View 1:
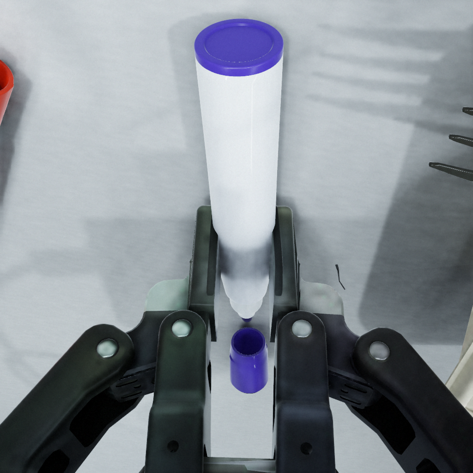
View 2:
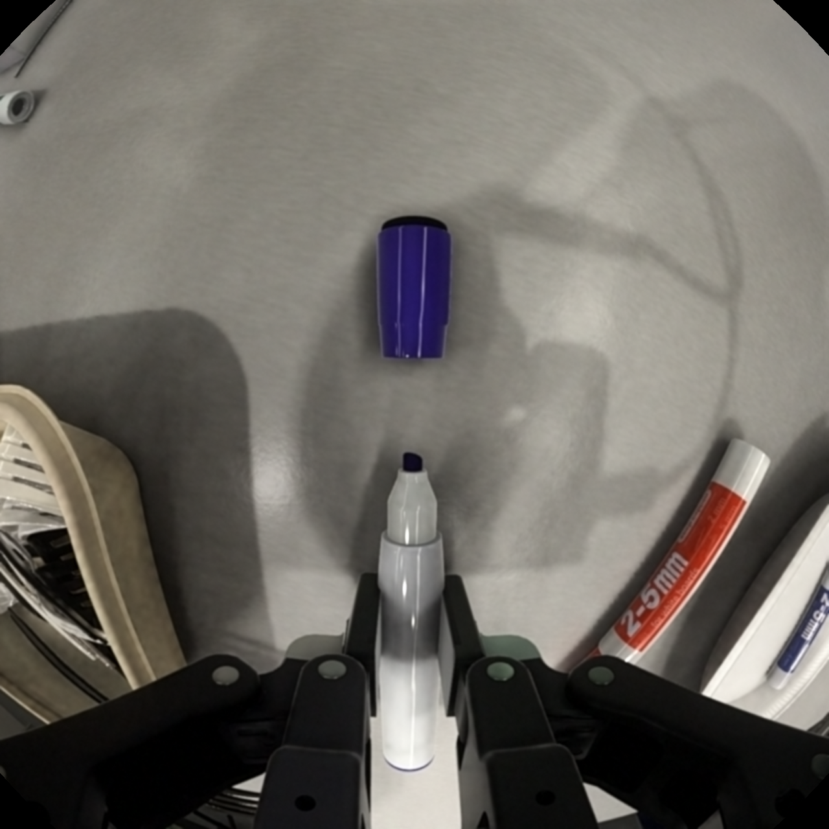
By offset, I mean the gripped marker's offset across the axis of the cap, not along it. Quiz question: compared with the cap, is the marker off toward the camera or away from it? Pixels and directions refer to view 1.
Toward it
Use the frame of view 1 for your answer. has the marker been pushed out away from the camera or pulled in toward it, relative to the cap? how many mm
pulled in toward the camera, 3.2 mm
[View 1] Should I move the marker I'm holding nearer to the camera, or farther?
I should move it farther.
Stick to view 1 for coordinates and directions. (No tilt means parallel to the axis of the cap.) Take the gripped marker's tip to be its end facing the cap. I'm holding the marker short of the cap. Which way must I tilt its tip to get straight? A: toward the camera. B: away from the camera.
A
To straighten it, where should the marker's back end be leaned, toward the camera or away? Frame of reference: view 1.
It should be leaned away from the camera.
